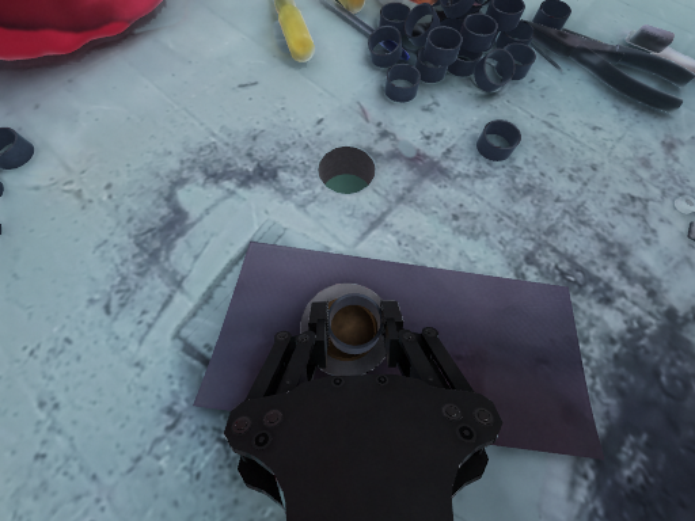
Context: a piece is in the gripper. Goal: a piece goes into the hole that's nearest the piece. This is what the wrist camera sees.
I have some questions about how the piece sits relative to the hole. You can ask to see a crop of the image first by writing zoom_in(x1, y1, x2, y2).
zoom_in(260, 260, 400, 400)
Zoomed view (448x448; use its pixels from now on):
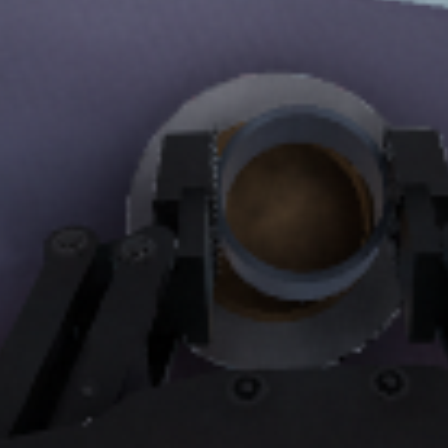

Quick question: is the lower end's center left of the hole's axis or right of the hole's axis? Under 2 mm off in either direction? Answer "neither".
right

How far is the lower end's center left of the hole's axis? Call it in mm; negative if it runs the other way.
-4.1

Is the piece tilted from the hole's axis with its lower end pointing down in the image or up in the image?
down

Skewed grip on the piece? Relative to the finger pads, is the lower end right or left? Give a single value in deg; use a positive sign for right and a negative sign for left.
+0.1

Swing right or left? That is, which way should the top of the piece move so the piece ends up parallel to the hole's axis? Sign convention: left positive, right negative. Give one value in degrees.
0.0

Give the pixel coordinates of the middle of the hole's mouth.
(276, 215)

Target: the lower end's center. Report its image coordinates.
(300, 213)

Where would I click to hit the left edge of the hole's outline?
(183, 215)

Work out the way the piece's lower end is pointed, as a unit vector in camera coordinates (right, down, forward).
[-0.01, 0.46, 0.89]

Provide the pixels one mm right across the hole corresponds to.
5.6

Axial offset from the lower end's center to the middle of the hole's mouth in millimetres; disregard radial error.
Hard to tell from nearly end-on: probably 0 to 14 mm. A side view would help.

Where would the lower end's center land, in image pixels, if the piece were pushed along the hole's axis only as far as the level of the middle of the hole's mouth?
(299, 217)

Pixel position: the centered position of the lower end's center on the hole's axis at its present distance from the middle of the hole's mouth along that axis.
(276, 212)
